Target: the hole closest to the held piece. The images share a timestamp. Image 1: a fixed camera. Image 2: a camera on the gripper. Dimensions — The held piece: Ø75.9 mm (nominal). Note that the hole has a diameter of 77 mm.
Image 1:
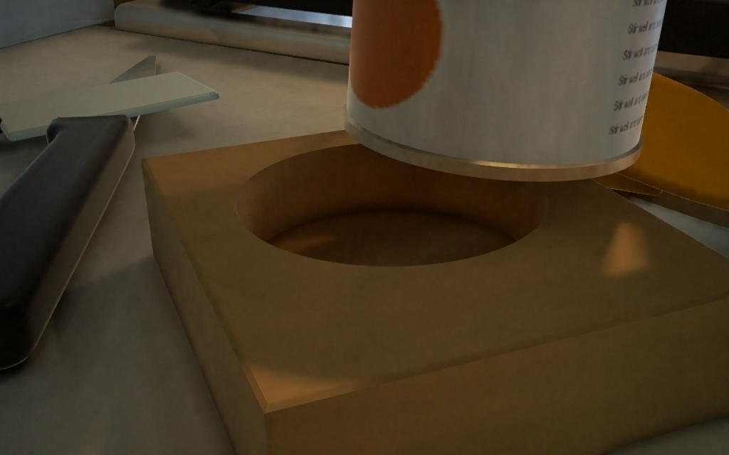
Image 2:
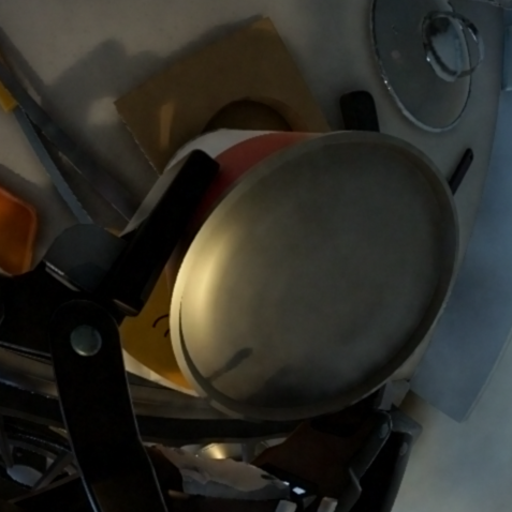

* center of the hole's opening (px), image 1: (390, 194)
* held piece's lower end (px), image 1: (489, 129)
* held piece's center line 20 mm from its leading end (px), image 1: (499, 52)
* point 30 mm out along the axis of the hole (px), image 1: (390, 76)
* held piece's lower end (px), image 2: (229, 199)
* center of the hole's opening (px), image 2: (260, 161)
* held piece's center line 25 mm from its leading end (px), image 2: (242, 211)
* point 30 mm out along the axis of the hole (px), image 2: (283, 164)
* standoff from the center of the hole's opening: 11.6 mm
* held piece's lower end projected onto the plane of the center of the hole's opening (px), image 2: (223, 196)
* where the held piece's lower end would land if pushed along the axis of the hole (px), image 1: (487, 171)
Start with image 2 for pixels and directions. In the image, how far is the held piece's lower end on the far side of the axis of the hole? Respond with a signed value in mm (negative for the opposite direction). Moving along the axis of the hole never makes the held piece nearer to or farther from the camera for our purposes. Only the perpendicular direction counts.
-15.1
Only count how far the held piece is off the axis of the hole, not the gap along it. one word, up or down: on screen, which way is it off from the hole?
down
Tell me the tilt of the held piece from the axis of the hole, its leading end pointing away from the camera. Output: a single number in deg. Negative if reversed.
3
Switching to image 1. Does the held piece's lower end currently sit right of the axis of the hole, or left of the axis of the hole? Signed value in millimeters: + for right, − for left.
24.5
